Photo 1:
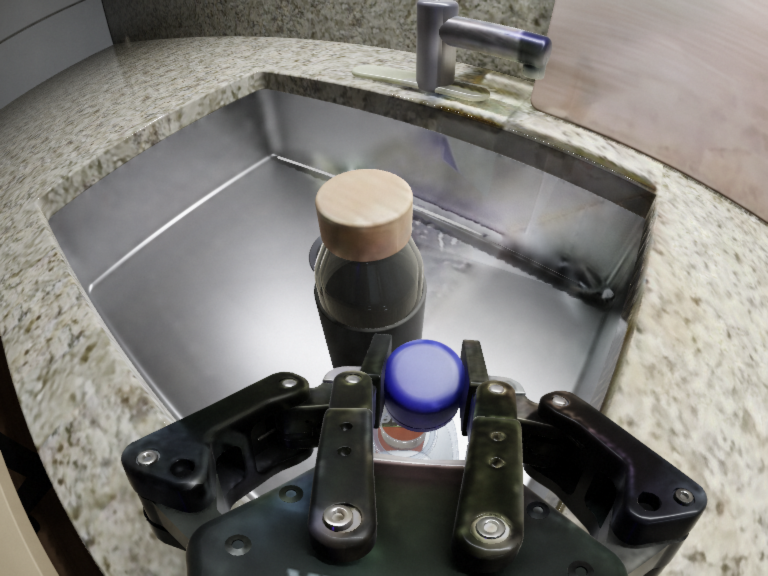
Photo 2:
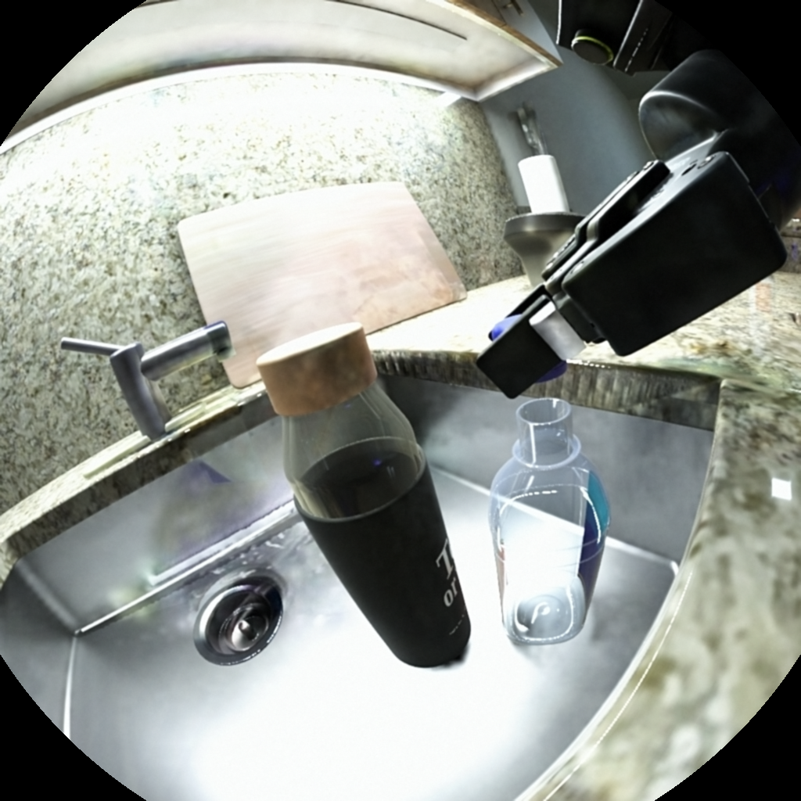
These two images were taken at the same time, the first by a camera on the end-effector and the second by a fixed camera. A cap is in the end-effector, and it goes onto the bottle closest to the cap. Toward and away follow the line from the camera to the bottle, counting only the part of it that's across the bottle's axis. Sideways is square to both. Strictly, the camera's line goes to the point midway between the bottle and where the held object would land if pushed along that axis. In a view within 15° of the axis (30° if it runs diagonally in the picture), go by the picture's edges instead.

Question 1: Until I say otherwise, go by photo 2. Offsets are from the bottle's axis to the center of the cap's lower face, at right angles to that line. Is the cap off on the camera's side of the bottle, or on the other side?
the other side

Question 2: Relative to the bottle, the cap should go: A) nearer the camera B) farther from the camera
A

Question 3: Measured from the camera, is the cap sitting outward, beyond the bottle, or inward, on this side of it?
Outward

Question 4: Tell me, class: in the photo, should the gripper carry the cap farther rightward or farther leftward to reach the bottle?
It should carry it farther rightward.
